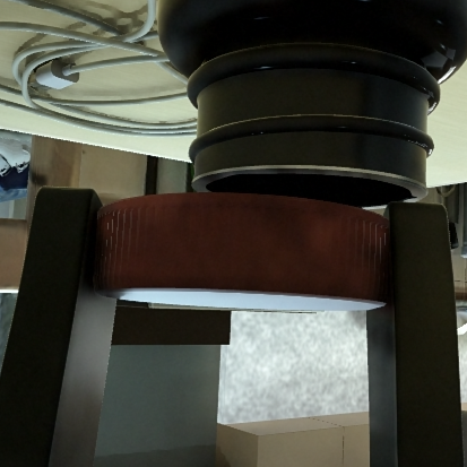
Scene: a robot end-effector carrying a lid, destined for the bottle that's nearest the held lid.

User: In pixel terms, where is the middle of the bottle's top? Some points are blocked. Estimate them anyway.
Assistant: (308, 194)
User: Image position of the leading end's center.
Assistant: (247, 224)
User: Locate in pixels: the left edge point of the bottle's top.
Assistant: (190, 189)
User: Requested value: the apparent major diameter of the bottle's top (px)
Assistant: 236 px
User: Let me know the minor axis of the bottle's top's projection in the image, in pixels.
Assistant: 40 px
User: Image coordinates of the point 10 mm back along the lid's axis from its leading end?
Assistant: (244, 295)
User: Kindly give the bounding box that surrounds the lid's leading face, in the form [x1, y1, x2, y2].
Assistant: [97, 192, 394, 245]
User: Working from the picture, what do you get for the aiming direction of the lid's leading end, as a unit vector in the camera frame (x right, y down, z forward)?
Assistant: [0.04, -0.99, 0.14]
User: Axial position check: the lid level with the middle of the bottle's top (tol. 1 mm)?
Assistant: No
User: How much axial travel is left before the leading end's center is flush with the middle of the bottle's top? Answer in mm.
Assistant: 6 mm
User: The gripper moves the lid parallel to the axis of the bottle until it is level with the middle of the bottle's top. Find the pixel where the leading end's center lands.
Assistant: (249, 185)
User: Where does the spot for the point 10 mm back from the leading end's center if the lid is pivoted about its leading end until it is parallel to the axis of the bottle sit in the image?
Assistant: (244, 295)
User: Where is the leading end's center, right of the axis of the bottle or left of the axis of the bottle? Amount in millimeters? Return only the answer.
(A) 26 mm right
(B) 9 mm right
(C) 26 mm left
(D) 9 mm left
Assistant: D
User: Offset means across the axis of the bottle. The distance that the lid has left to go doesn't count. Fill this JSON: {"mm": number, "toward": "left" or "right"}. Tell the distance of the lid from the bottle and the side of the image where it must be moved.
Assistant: {"mm": 9, "toward": "right"}
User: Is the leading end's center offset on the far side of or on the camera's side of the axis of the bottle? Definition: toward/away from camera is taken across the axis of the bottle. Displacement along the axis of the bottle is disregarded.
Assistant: Camera's side
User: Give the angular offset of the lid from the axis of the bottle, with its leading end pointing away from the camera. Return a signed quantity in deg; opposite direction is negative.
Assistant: 3
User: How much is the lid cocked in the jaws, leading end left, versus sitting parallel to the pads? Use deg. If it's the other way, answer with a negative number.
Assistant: 0
